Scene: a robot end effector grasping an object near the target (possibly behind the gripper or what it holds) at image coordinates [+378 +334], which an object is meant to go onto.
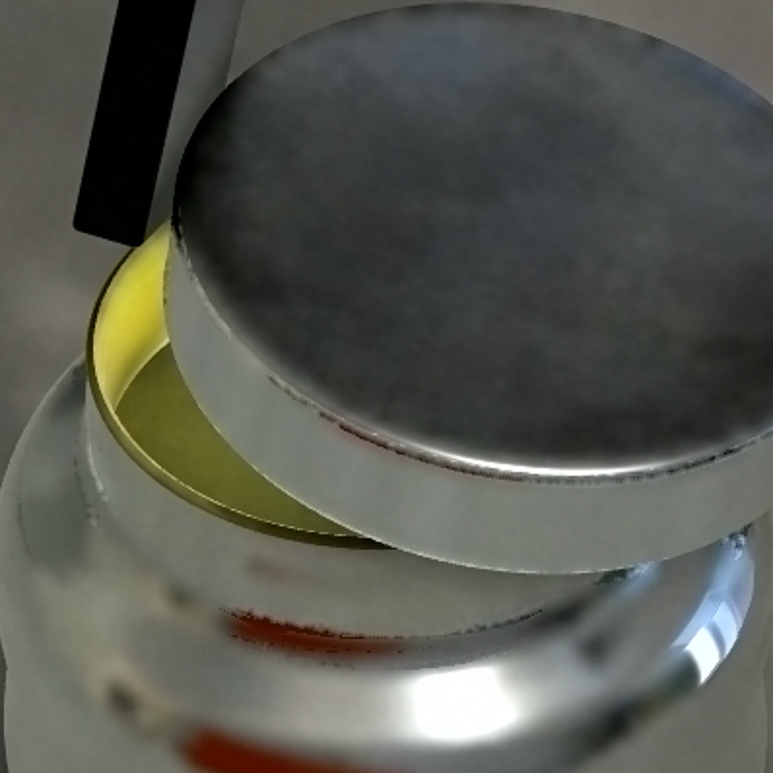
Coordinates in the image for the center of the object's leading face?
[501, 316]

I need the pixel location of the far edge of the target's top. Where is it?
[384, 151]

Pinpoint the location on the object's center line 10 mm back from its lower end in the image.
[517, 239]

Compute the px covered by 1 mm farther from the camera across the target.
6.8

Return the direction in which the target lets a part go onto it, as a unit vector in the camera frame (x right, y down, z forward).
[0.08, 0.76, 0.65]

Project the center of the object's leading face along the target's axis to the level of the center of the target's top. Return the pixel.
[499, 383]

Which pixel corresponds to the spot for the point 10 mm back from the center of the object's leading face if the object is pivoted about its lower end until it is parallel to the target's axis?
[503, 234]

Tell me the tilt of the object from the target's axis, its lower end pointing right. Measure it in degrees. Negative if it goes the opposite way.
-7

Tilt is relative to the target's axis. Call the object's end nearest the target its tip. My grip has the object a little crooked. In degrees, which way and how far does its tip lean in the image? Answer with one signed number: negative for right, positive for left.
7°

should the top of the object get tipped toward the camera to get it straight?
no

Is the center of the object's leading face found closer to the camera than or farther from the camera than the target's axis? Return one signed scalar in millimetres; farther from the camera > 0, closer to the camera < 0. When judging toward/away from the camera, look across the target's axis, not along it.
-6.8

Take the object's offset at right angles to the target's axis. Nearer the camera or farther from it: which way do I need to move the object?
Farther from it.
